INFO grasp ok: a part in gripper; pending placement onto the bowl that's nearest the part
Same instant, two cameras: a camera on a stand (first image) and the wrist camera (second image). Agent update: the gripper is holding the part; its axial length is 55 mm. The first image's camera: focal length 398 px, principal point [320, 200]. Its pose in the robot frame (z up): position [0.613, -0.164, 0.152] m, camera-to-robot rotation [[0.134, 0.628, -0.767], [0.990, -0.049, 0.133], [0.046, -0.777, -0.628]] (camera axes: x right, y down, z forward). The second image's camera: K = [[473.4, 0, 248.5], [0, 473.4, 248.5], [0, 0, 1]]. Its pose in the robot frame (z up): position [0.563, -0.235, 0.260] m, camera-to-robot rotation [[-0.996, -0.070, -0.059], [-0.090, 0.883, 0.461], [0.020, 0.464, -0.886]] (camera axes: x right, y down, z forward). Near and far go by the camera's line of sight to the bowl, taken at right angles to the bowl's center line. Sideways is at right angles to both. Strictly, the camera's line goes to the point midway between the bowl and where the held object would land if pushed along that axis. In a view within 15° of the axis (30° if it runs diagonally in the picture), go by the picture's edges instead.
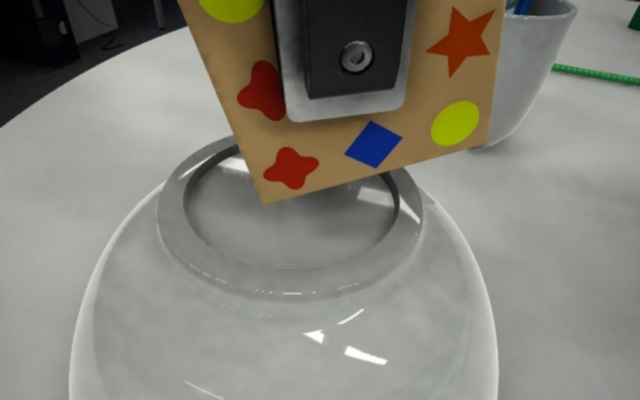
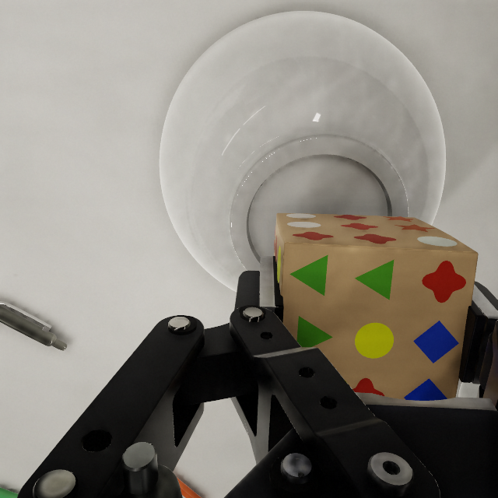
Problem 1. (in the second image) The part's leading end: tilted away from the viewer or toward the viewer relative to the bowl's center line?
Away
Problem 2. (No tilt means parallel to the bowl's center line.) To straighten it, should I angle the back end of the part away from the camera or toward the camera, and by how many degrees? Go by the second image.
Away from the camera, 14 degrees
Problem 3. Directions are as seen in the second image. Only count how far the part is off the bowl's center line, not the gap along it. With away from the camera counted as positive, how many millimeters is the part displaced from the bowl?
17.7 mm
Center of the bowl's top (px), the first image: [293, 196]
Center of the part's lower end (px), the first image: [347, 118]
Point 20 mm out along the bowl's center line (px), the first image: [293, 135]
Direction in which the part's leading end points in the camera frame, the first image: [0.18, 0.70, 0.69]
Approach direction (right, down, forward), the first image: [-0.05, 0.78, 0.63]
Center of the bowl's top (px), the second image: [318, 222]
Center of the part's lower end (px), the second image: [340, 281]
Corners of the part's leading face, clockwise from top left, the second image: [275, 211], [416, 216], [401, 346], [270, 341]
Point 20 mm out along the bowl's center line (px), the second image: [326, 244]
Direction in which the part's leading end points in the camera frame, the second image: [0.02, -0.24, 0.97]
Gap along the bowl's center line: 20.3 mm
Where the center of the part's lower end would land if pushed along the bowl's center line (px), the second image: [331, 256]
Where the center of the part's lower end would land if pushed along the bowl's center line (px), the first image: [341, 177]
